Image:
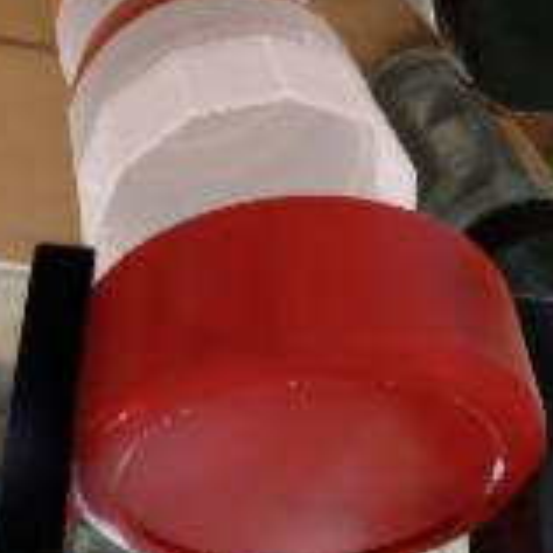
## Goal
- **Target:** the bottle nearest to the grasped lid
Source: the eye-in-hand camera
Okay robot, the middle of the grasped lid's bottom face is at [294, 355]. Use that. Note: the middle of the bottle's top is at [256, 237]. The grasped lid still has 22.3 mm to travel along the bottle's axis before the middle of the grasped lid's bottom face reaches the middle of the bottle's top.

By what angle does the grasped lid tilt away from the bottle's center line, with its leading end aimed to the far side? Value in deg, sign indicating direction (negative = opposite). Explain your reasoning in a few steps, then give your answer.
Leading end at [294, 355]
10 mm back along its center line: [301, 423]
If it were straight, that would be at [314, 418]
The difference has a component of 1.5 px to the far side
At about 4.89 px/mm, that's 1.5 / 4.89 = 0.3 mm
Its back end leans asin(0.3 / 10) = 2° that way, so its leading end points to the near side
Answer: -2

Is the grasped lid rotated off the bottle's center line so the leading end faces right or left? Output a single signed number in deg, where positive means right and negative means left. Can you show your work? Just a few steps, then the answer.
Leading end at [294, 355]
10 mm back along its center line: [301, 423]
If it were straight, that would be at [314, 418]
The difference has a component of 13.8 px left
At about 8.56 px/mm, that's 13.8 / 8.56 = 1.6 mm
Its back end leans asin(1.6 / 10) = 9° that way, so its leading end points right
Answer: +9
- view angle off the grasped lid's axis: 53°
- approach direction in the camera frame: [-0.23, -0.76, 0.61]
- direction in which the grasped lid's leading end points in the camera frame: [-0.08, -0.81, 0.58]
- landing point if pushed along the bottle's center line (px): [257, 239]
